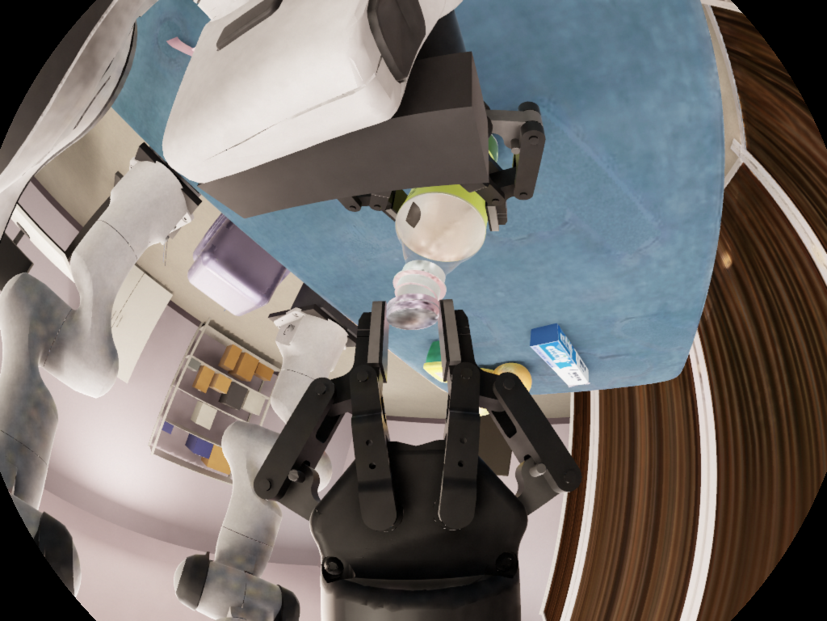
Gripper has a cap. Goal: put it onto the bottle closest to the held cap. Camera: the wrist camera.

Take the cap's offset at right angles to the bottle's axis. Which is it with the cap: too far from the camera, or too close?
Too close to the camera, 3.9 mm.

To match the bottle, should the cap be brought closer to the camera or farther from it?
Farther

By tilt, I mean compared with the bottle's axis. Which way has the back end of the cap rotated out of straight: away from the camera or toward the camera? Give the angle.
Away from the camera, 3.5°

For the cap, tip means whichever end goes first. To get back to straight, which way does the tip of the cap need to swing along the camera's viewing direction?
Away from the camera

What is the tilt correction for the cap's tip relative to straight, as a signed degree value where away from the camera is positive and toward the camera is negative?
+3.5°

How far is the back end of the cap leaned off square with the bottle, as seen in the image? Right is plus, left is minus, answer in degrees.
14.8°

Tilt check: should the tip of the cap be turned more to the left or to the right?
right

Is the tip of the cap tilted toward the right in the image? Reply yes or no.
no
